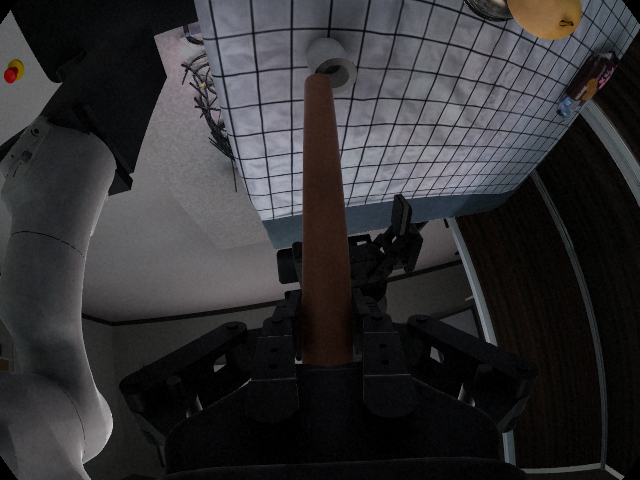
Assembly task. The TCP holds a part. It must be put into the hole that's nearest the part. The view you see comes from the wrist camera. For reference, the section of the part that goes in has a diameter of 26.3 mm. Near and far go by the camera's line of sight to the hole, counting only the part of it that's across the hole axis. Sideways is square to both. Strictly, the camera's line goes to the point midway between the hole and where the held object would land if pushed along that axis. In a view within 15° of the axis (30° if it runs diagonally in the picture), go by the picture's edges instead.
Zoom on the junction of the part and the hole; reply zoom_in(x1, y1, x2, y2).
zoom_in(280, 30, 380, 130)
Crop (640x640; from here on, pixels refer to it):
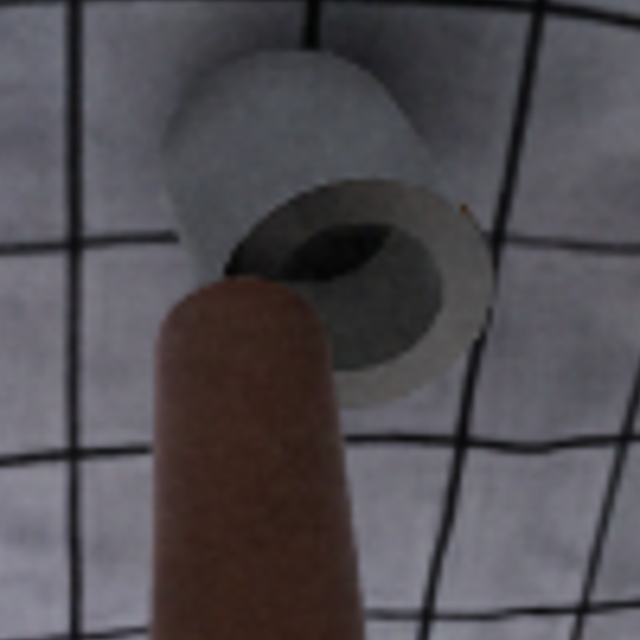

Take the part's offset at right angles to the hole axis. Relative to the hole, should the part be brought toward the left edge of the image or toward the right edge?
It should be brought toward the right edge.

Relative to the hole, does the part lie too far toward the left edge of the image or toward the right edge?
It lies too far toward the left edge.

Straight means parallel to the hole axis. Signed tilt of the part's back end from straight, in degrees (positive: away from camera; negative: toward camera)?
-4.1°

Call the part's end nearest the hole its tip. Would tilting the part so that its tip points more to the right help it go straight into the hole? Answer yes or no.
no

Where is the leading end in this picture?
(242, 344)

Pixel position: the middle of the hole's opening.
(356, 298)

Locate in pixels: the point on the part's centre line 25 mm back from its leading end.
(245, 434)

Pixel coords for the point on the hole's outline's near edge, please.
(327, 229)

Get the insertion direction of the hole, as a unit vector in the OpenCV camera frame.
[-0.20, -0.89, 0.41]

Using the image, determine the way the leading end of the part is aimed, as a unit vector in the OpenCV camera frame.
[-0.02, -0.90, 0.43]

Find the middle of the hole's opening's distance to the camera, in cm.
27.0 cm

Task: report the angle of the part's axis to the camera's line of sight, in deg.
31.1

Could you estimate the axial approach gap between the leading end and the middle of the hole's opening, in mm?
2.7

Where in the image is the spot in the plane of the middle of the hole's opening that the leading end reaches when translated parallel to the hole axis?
(238, 335)

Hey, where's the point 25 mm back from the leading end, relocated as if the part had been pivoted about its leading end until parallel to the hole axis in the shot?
(276, 433)
